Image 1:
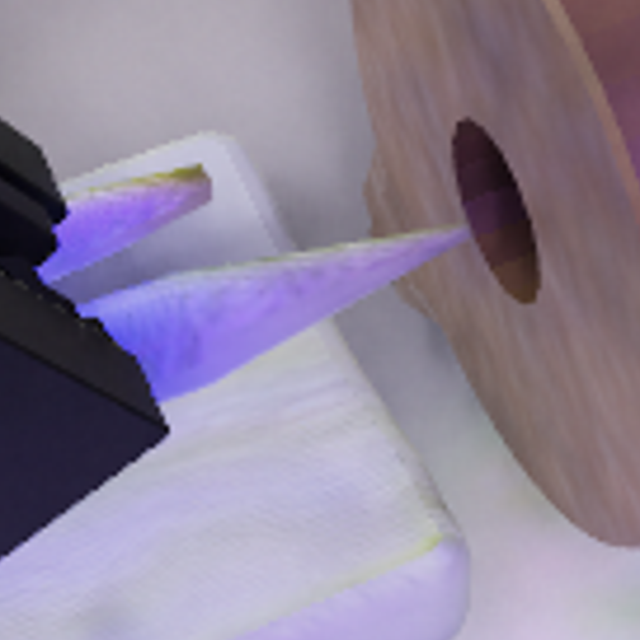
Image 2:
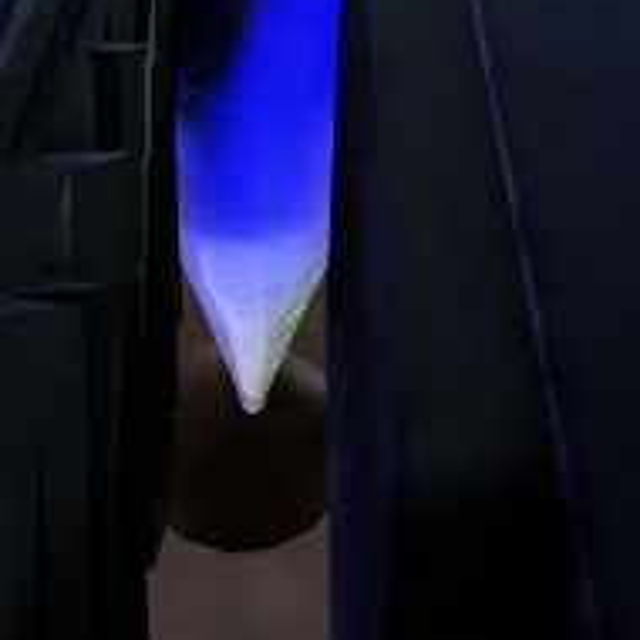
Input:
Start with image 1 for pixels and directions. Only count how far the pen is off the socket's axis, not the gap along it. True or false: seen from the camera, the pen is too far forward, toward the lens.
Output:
False
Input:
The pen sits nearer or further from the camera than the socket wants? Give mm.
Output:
Further, 1.8 mm.
